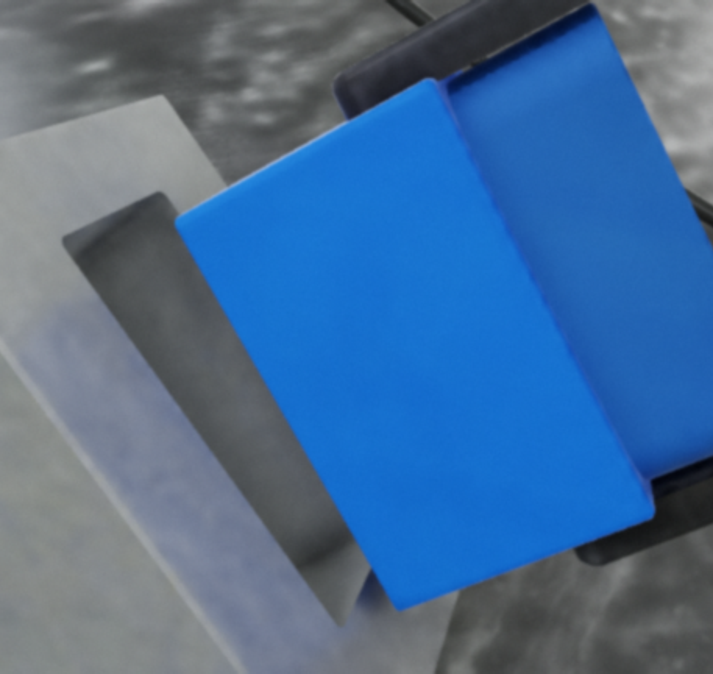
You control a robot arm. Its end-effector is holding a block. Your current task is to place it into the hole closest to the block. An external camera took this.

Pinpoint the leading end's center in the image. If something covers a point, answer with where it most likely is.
(315, 385)

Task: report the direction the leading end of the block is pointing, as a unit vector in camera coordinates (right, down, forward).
[-0.85, 0.41, 0.34]

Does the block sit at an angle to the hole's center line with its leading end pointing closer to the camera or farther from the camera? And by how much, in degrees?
Closer, 4 degrees

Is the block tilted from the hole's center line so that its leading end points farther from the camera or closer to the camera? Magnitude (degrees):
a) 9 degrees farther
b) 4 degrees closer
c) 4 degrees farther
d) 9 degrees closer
b

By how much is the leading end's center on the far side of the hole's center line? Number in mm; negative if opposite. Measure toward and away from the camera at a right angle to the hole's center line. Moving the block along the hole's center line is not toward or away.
8

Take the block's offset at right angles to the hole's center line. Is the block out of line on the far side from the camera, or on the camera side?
On the far side from the camera, 8 mm.

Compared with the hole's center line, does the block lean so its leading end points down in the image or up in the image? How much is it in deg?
Up, 6 degrees

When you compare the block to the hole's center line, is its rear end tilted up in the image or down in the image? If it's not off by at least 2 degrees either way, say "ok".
Down

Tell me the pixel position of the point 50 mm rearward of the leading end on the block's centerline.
(632, 237)

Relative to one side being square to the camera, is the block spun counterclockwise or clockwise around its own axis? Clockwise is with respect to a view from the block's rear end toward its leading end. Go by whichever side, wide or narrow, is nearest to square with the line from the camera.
Counterclockwise

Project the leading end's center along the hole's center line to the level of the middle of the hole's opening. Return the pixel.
(280, 406)

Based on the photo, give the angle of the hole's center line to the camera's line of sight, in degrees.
61 degrees

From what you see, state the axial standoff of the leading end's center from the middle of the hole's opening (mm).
7 mm

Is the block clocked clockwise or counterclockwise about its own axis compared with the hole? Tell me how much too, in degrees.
Counterclockwise, 1 degree

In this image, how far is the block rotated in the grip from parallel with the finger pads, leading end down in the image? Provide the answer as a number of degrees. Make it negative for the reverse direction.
0

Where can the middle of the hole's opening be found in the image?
(245, 395)
